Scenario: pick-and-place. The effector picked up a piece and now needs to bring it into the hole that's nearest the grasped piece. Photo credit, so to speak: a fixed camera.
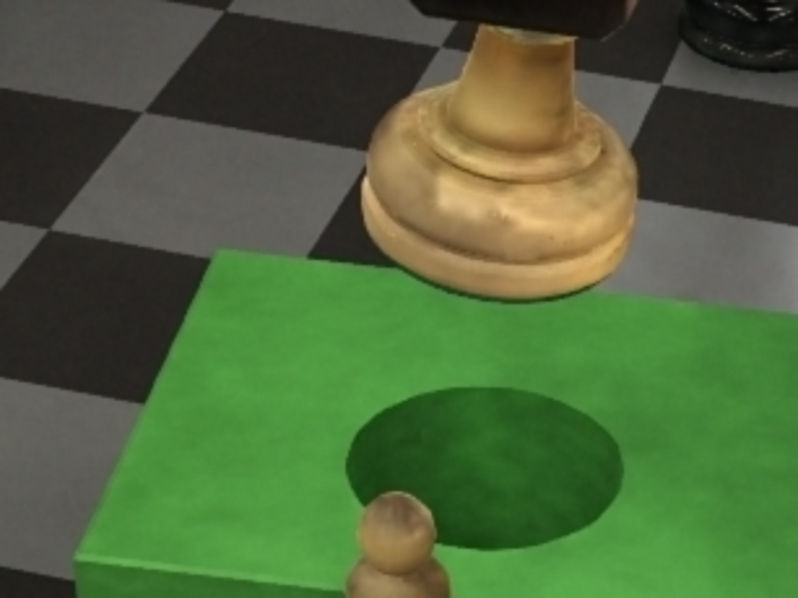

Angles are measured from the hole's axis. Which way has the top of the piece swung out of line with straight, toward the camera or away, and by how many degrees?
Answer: Toward the camera, 2°

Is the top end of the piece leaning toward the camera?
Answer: Yes

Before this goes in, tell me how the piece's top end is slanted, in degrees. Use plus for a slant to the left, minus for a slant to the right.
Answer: -6°

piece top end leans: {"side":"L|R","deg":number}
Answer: {"side":"R","deg":6}
